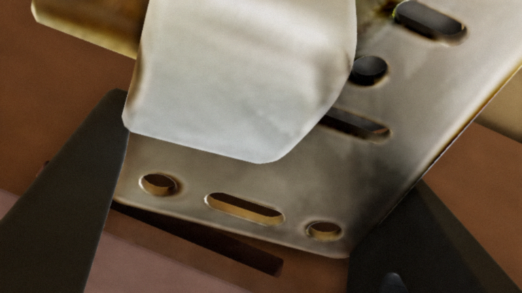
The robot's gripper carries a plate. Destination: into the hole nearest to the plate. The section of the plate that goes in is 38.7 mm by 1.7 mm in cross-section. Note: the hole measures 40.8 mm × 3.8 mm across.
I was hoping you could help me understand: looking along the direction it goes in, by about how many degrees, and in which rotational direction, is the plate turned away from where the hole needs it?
9° counterclockwise

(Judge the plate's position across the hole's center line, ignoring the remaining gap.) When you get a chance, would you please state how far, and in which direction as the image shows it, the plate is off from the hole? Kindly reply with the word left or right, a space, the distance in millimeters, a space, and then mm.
right 9.3 mm

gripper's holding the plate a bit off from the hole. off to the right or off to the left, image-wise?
to the right

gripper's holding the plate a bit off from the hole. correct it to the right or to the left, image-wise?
to the left

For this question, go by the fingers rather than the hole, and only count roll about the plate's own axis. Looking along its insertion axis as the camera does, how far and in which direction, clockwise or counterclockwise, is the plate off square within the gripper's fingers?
It's 3° clockwise off square in the fingers.

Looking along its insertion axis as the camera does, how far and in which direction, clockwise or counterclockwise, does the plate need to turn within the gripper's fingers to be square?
It needs to turn 3° counterclockwise in the fingers.

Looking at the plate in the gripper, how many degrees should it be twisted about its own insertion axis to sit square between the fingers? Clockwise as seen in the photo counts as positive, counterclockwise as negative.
-3°

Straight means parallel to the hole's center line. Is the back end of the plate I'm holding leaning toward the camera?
Yes.
